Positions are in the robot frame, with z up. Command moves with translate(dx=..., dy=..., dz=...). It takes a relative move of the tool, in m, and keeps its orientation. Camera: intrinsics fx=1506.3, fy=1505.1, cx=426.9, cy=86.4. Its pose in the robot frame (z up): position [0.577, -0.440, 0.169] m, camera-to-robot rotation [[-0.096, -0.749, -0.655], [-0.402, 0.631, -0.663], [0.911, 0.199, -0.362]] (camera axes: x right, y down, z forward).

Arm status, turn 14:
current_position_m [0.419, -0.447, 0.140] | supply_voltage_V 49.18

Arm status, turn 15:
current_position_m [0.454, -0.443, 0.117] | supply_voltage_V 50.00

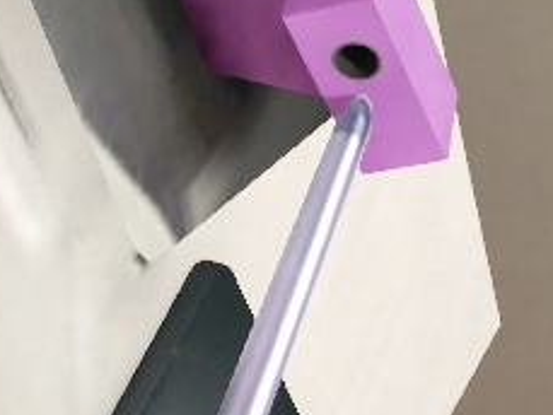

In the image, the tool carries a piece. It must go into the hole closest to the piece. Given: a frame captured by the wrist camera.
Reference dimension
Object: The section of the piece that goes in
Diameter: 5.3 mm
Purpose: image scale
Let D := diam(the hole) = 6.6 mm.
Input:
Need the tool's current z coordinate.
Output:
0.117

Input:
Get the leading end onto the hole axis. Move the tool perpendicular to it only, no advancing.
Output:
translate(dx=0.007, dy=0.000, dz=0.000)
